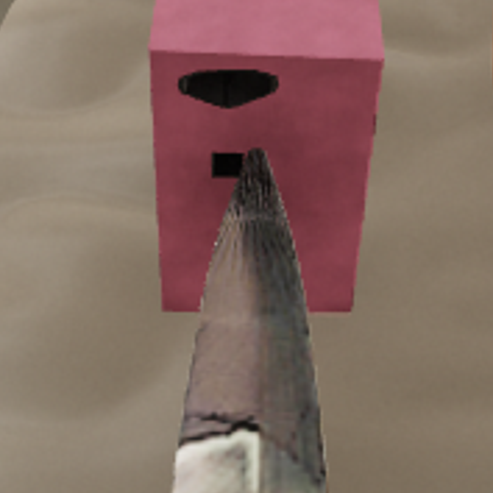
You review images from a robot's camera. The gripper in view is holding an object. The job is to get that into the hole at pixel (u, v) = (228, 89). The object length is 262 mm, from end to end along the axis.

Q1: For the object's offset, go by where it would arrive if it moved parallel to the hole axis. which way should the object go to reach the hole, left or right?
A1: left
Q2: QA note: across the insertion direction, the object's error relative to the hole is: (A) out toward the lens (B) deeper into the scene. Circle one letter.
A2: B
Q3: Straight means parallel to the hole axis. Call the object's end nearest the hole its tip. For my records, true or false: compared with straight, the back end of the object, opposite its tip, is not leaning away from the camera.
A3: True
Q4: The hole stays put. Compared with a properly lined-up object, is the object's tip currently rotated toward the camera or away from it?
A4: The tip is rotated 5° away from the camera.
